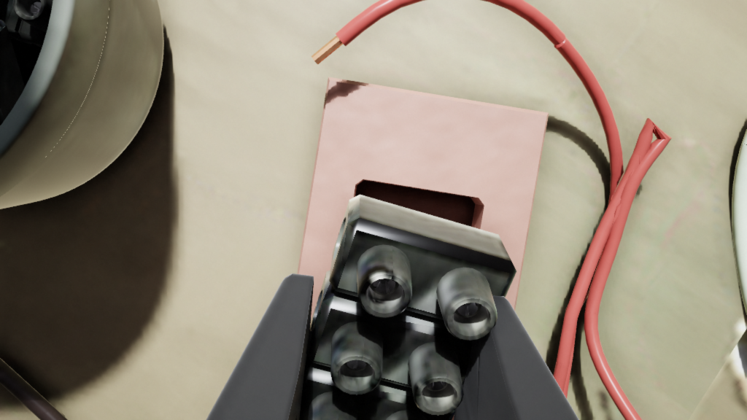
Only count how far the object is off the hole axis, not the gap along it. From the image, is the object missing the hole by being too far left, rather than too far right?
Yes
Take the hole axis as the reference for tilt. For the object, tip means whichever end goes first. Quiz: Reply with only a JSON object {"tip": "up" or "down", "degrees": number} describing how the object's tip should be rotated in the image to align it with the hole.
{"tip": "down", "degrees": 19}
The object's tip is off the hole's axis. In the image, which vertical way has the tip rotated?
Up
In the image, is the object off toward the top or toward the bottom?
Bottom
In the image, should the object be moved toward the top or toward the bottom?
Top
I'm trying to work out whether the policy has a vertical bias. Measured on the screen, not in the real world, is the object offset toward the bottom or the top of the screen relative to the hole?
Bottom
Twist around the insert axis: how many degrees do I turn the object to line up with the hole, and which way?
8°, counterclockwise
